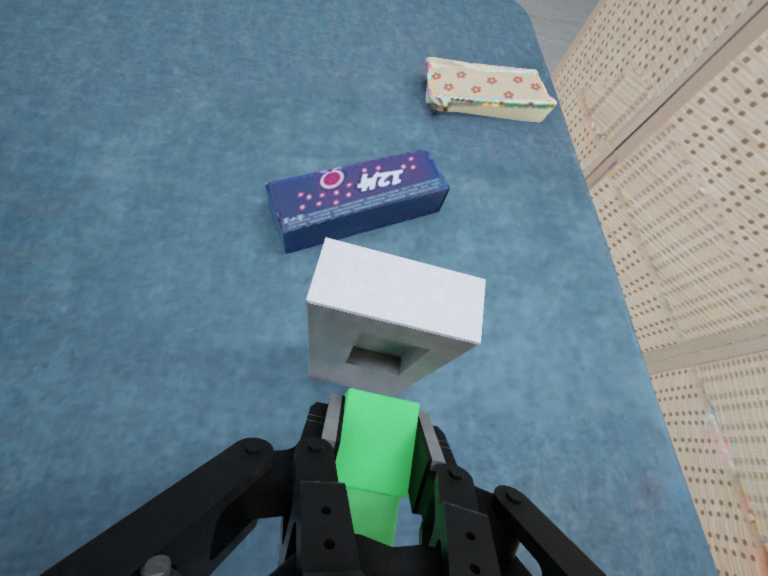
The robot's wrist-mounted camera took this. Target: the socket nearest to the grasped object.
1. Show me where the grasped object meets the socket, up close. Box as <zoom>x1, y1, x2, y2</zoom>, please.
<zoom>270, 286, 560, 576</zoom>
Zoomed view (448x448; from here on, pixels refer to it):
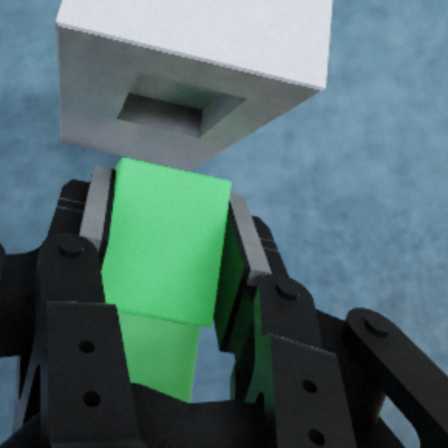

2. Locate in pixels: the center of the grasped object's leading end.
(159, 180)

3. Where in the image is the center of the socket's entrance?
(172, 110)

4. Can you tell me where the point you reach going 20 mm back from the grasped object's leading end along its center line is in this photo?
(146, 247)

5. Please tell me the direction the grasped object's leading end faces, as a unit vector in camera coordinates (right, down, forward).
[0.18, -0.88, 0.43]

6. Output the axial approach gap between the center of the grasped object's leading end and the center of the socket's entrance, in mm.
22.3

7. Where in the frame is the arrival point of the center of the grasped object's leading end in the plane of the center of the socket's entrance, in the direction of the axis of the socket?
(172, 113)

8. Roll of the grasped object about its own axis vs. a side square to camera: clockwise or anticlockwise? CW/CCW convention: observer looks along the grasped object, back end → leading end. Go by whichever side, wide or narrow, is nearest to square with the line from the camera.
Clockwise

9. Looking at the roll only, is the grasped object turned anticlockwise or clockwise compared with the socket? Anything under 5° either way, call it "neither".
neither

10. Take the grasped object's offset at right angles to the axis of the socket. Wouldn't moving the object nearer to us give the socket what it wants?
Yes

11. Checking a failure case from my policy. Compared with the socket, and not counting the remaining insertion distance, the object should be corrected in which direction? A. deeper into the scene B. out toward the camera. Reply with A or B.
B
